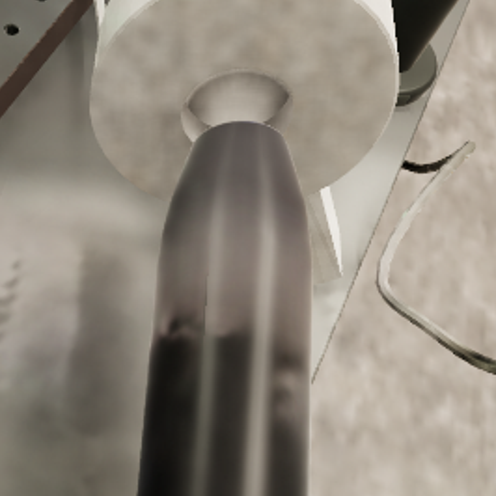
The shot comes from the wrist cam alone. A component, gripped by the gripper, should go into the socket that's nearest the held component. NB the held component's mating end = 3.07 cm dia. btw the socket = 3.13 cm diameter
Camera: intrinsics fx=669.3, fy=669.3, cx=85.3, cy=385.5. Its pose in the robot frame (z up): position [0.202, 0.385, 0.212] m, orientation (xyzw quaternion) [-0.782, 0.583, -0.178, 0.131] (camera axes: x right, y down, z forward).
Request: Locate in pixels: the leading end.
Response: (238, 146)

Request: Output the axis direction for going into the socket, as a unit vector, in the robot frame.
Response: [0.99, 0.15, 0.00]

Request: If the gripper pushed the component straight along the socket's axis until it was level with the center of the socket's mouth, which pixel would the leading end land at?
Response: (239, 101)

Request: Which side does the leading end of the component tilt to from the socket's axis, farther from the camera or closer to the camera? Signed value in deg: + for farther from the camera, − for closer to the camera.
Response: -10

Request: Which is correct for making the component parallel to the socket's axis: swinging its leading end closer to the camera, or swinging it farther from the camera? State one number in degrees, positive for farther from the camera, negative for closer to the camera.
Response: 10

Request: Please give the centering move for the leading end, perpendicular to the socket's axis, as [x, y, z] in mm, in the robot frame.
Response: [0.1, -0.8, -5.0]

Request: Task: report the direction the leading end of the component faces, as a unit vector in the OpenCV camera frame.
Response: [0.10, -0.96, 0.25]

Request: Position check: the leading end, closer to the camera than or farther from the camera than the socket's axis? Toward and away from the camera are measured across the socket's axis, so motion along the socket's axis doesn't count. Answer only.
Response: closer

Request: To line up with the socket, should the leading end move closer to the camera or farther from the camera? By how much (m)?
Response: 0.0050 m farther

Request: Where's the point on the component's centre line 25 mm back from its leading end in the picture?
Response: (234, 229)

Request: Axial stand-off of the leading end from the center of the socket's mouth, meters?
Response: 0.0169 m

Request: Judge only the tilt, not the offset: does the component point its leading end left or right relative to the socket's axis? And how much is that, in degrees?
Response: 1° right

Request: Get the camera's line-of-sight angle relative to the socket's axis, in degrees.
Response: 42

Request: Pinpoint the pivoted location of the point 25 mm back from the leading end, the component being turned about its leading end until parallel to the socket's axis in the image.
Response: (237, 219)

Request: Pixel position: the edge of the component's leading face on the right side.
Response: (287, 144)

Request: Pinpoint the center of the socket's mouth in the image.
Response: (236, 115)

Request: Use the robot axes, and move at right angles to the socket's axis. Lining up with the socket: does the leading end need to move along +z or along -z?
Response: -z

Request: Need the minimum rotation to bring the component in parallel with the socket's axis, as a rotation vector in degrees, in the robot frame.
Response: [-2, 10, -2]

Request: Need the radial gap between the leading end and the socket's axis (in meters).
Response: 0.0050
